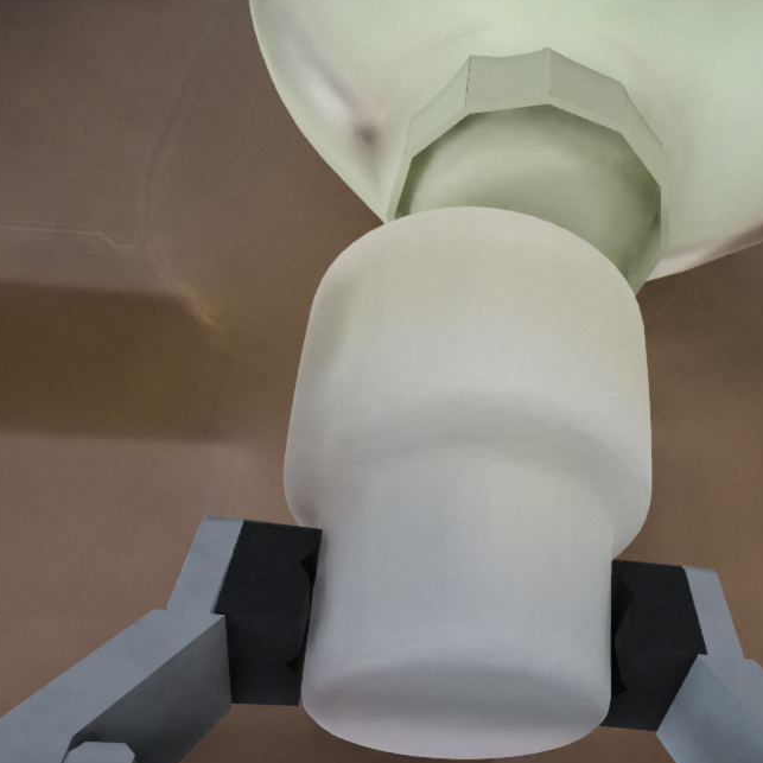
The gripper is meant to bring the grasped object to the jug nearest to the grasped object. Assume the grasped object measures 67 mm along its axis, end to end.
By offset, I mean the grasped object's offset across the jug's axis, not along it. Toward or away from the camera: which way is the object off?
Away from the camera

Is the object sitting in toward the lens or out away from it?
out

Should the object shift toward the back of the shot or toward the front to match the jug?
Toward the front

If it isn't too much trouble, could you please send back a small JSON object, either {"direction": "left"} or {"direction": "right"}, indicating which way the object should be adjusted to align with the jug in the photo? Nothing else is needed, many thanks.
{"direction": "right"}

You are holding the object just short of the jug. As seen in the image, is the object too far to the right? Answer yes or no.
No
